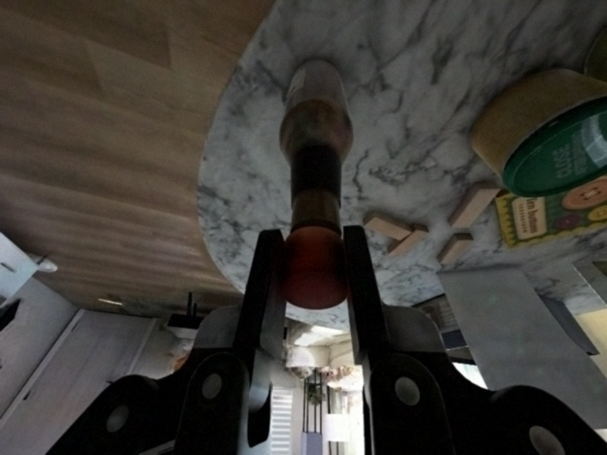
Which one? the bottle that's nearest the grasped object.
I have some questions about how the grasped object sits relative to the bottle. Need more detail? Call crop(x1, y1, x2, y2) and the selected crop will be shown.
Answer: crop(230, 180, 370, 320)
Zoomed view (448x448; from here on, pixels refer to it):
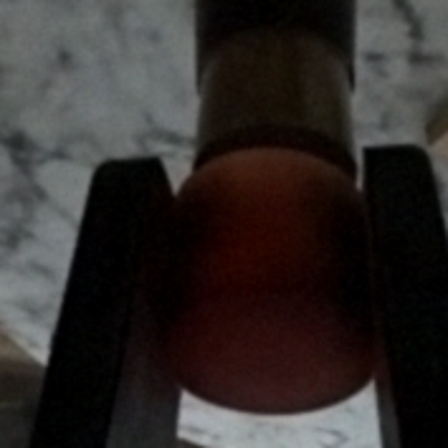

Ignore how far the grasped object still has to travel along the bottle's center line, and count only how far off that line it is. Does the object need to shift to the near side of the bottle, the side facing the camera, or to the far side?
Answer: near

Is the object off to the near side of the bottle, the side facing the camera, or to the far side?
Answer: far

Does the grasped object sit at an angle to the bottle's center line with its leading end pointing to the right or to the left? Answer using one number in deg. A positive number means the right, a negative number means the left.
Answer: 1

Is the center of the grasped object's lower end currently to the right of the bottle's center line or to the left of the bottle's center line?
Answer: left

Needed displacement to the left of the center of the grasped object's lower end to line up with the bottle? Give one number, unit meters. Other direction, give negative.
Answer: -0.0007

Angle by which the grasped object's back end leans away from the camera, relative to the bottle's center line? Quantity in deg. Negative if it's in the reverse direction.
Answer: -9
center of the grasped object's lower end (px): (268, 222)
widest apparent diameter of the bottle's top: 167 px
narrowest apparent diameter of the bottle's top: 103 px
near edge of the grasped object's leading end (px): (269, 146)
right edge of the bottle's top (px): (359, 181)
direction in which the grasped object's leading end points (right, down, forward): [0.07, -0.65, 0.76]
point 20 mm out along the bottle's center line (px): (274, 327)
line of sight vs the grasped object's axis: 47°
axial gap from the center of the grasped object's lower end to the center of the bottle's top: 0.0043 m
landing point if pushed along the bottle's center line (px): (269, 195)
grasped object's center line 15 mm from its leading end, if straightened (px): (267, 334)
